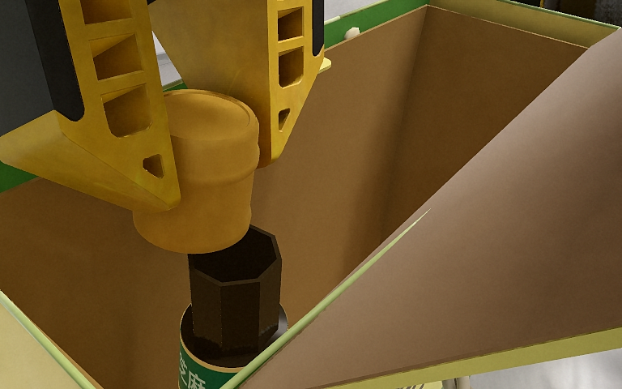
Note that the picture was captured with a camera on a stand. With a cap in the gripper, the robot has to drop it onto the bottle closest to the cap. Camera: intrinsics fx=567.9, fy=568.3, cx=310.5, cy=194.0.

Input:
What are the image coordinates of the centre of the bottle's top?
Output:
(234, 252)

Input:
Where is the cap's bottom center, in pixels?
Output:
(192, 217)

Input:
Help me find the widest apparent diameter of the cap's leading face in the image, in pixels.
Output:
117 px

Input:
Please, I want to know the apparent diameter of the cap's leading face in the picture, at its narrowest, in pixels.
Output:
68 px

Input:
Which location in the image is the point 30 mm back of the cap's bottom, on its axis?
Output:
(198, 126)

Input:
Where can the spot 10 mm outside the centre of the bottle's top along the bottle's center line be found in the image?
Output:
(233, 225)

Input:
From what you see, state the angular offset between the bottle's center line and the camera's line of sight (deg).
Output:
48°

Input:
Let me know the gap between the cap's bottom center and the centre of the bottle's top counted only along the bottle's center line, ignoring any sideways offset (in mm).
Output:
6 mm

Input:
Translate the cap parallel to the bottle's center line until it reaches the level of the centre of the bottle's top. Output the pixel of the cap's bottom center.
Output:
(193, 232)

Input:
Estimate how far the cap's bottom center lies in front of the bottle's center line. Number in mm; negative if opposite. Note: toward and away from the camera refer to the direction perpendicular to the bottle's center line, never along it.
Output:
-10

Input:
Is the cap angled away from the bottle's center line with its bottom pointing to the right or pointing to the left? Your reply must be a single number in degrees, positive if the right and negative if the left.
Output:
-6

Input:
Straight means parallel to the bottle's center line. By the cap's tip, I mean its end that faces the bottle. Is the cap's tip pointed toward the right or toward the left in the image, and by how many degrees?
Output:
Toward the left, 6°
